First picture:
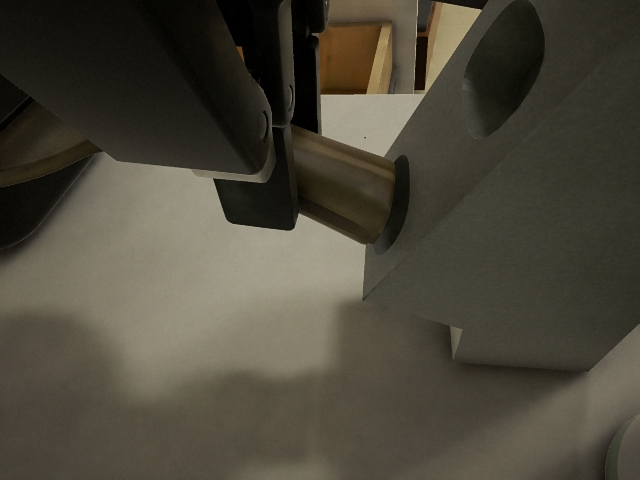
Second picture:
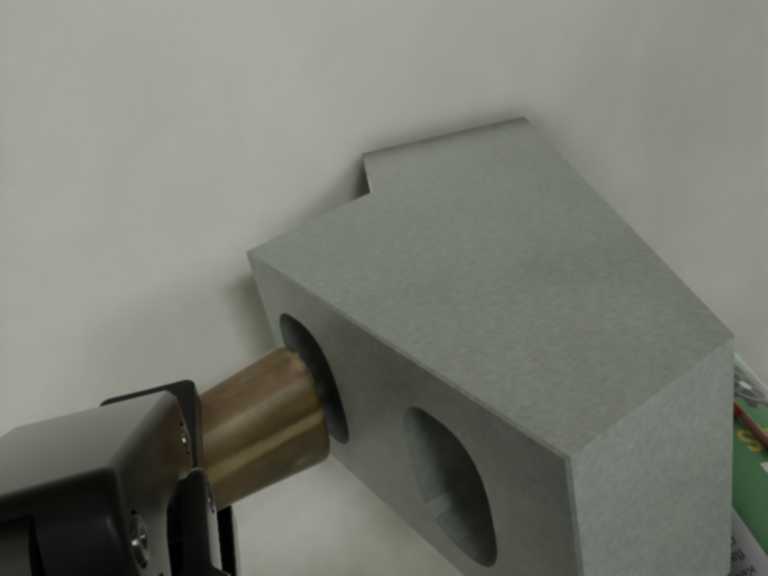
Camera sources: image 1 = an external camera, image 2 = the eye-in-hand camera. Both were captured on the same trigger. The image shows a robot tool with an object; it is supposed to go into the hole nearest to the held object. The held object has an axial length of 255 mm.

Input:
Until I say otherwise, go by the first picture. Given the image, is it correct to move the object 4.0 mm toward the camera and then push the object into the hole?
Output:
No. That move goes the wrong way. Tilt the object's tail end 4° down in the image and 2° toward the camera, pivoting on its leading end. Shift the object 4.0 mm away from the camera. Then push it straight in.
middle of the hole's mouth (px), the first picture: (390, 204)
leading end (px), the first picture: (381, 203)
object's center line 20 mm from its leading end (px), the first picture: (327, 181)
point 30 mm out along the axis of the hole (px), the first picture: (309, 176)
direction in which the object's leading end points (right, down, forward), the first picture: [0.92, 0.35, 0.18]
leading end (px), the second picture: (307, 402)
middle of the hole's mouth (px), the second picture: (314, 380)
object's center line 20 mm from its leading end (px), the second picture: (238, 438)
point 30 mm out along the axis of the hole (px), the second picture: (210, 439)
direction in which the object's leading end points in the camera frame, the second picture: [0.80, -0.37, 0.46]
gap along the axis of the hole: 4.3 mm
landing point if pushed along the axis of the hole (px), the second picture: (321, 393)
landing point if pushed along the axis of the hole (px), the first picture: (393, 207)
